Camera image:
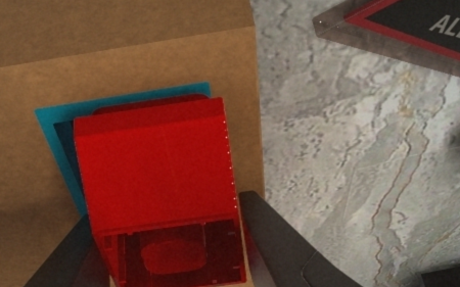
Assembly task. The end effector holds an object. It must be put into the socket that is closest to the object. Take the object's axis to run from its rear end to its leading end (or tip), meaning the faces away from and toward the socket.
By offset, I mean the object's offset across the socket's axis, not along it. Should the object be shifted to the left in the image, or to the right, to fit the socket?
It should be shifted to the left.
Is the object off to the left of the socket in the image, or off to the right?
It's off to the right.
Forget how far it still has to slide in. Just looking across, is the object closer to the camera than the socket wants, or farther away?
closer
